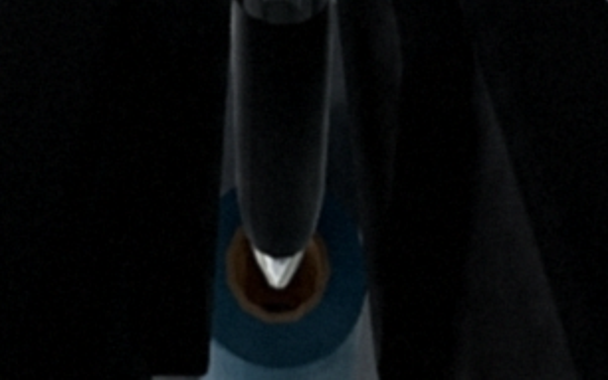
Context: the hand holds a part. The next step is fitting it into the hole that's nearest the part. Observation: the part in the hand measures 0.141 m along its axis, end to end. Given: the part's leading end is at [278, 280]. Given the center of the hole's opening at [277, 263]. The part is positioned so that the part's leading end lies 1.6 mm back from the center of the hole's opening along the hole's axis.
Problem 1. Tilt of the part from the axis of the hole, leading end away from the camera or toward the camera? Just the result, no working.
Toward

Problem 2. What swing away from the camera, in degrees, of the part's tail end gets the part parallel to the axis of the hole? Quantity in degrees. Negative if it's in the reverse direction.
-4

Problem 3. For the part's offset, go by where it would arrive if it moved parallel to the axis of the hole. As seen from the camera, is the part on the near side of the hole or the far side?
near

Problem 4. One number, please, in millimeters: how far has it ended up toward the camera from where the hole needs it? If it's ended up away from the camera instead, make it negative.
+2.8 mm

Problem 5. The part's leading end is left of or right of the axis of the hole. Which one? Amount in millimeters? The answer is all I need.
0.2 mm right

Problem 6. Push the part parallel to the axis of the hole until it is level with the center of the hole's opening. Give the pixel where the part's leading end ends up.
[278, 285]

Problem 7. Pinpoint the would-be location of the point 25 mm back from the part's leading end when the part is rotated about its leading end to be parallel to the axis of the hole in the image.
[280, 187]
